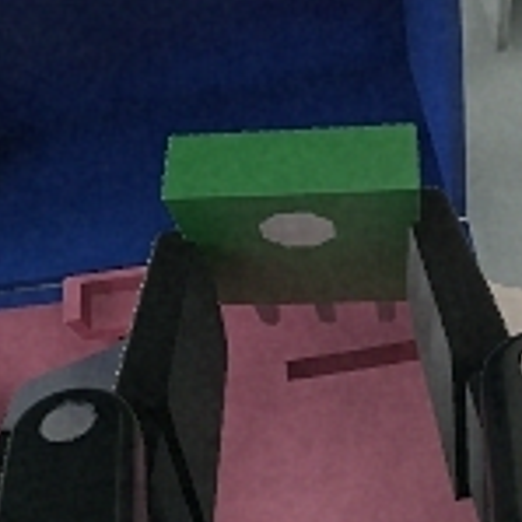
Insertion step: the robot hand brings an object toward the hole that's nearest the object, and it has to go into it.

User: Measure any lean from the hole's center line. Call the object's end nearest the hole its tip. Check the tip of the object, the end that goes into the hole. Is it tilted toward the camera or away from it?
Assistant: Away from it
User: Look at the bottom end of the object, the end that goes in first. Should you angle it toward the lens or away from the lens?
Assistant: toward
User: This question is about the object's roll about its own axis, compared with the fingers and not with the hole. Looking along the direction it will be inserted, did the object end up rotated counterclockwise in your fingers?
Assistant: No
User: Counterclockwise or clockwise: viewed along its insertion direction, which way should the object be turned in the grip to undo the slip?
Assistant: It should be turned counterclockwise in the grip.
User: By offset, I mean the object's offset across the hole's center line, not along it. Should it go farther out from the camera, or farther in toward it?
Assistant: Farther in toward the camera, 6 mm.
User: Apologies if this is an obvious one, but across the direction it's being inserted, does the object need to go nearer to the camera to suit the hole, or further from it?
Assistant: nearer
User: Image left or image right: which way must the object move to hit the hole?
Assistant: Image right
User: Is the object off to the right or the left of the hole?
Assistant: It's off to the left.
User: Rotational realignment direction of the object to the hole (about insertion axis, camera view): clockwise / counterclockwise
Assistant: counterclockwise
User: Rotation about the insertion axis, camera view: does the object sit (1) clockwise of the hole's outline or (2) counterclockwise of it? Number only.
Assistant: 1
